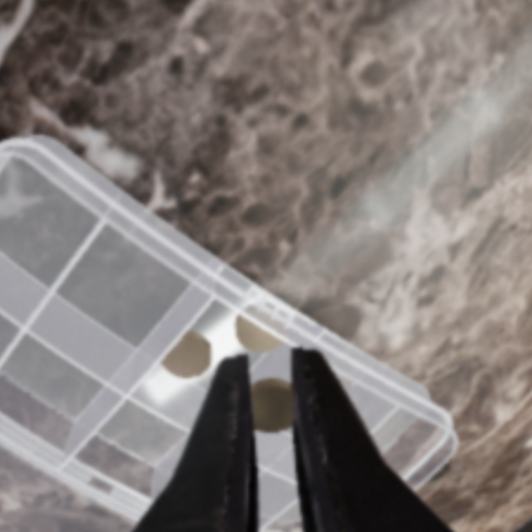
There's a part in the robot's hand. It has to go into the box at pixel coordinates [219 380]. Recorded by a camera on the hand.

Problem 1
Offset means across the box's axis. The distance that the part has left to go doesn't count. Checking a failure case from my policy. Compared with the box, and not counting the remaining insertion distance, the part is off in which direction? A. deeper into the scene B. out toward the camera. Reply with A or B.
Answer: A
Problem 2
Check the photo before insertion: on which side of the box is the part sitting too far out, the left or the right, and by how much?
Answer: The right, 9.9 mm
